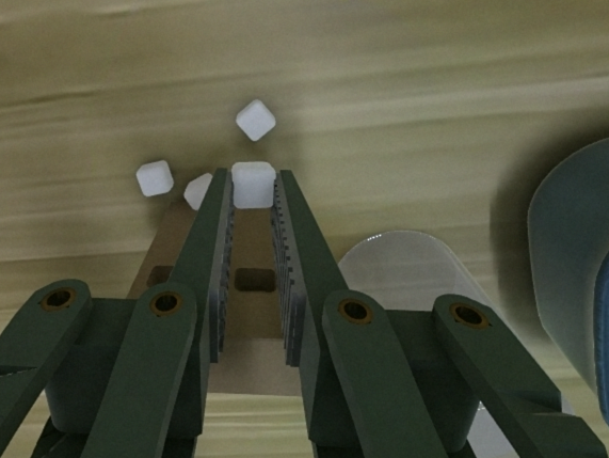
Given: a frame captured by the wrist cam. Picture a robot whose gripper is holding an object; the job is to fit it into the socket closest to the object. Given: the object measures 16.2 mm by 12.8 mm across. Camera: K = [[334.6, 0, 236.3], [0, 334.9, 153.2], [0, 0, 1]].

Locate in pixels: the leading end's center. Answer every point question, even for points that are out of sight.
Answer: (252, 203)

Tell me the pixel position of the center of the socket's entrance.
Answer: (255, 279)

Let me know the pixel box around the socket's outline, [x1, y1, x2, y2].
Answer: [233, 267, 277, 292]

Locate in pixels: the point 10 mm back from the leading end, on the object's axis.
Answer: (252, 180)

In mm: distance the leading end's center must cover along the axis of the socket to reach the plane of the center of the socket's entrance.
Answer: 31.7 mm

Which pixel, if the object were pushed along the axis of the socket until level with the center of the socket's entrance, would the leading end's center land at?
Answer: (250, 268)

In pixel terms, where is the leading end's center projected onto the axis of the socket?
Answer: (257, 212)

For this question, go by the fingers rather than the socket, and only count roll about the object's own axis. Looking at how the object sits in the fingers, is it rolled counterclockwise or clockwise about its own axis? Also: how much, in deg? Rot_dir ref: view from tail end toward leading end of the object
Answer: 9° counterclockwise

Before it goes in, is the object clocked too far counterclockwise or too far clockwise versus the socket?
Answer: counterclockwise

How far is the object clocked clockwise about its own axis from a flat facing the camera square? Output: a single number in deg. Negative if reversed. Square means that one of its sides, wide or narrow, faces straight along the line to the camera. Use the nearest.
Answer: -11

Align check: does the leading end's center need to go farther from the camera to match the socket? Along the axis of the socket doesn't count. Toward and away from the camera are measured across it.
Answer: no

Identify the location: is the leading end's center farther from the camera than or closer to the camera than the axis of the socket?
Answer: farther

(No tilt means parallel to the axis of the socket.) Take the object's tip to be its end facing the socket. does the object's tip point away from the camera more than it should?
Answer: no

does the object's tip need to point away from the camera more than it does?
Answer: yes
